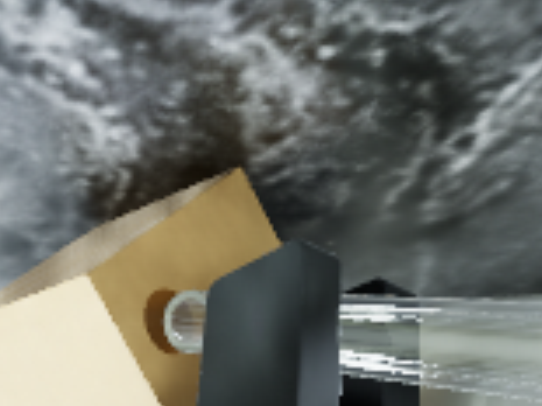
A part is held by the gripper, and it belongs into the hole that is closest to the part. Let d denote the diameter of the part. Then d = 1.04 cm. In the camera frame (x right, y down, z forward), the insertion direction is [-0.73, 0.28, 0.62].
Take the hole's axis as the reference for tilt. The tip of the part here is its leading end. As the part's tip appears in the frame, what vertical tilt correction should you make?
Tip tilted down
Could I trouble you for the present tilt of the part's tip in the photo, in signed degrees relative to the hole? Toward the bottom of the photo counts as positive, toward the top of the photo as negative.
-11.1°
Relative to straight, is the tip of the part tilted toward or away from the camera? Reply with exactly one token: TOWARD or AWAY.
AWAY
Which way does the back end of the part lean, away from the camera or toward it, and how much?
Toward the camera, 17.1 degrees.
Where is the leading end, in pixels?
(189, 321)
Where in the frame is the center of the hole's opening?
(169, 321)
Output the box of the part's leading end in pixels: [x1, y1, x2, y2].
[162, 289, 215, 352]
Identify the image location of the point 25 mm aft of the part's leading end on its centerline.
(278, 328)
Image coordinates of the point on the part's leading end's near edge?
(162, 327)
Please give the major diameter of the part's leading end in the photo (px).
63
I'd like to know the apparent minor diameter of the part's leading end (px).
53
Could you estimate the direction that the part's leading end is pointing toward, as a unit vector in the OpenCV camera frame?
[-0.56, 0.04, 0.82]
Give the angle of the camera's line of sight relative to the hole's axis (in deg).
45.2
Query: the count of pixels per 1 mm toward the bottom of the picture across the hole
6.1
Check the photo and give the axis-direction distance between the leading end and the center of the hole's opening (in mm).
2.0
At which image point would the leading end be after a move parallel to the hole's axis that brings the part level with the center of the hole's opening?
(181, 323)
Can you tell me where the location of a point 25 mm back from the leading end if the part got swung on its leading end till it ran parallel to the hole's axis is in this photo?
(304, 285)
